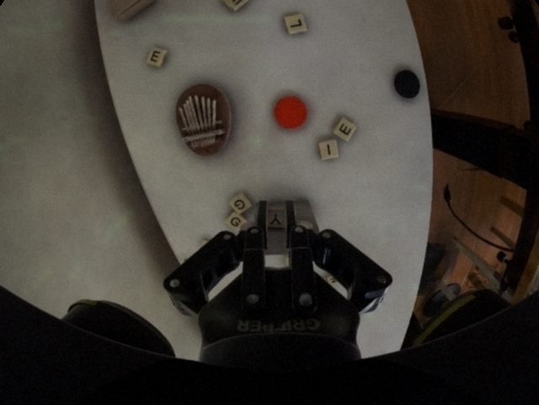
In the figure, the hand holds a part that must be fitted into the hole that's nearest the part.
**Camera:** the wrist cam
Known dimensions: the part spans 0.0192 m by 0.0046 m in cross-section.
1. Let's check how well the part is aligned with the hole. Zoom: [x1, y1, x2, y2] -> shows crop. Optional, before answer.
[210, 150, 310, 250]
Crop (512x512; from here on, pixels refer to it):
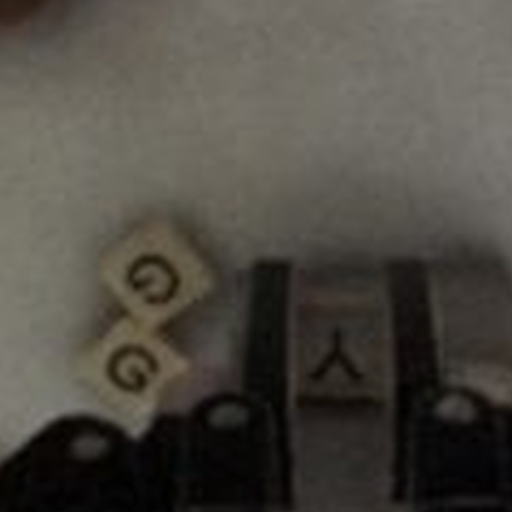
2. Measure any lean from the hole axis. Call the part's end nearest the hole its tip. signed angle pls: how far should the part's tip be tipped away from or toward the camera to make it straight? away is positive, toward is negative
-7°
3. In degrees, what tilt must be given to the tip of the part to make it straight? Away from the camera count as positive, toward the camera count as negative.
-7°
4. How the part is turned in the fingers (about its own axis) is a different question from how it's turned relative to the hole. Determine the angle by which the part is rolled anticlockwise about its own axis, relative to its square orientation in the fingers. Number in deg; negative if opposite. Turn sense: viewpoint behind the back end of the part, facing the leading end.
-5
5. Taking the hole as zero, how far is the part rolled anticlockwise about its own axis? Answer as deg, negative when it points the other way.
-5
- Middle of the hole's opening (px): (319, 396)
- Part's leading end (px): (336, 391)
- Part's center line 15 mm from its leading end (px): (336, 320)
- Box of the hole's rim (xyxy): [260, 385, 378, 408]
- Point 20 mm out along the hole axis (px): (313, 293)
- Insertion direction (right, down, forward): [0.06, 0.91, 0.41]
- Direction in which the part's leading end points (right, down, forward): [0.02, 0.85, 0.52]
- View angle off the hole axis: 60°
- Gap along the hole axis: 0.11 cm
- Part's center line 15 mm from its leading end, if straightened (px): (332, 315)
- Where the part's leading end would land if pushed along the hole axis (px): (336, 397)
